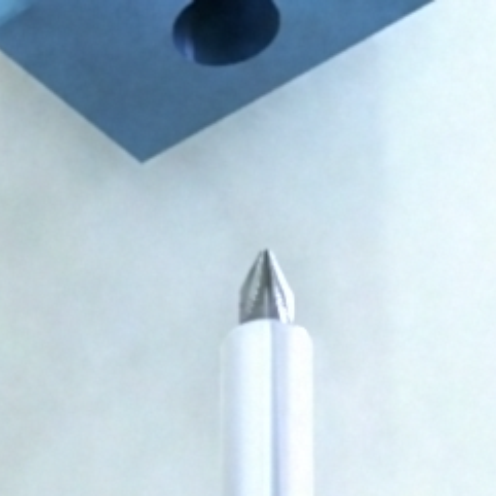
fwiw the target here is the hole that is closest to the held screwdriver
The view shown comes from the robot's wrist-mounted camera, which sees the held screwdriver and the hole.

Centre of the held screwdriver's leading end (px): [265, 251]
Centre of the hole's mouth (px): [226, 28]
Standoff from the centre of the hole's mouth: 28.0 mm
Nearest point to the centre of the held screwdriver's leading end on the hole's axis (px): [246, 252]
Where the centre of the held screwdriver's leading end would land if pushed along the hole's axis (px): [244, 27]
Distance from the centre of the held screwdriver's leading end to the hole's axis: 2.2 mm
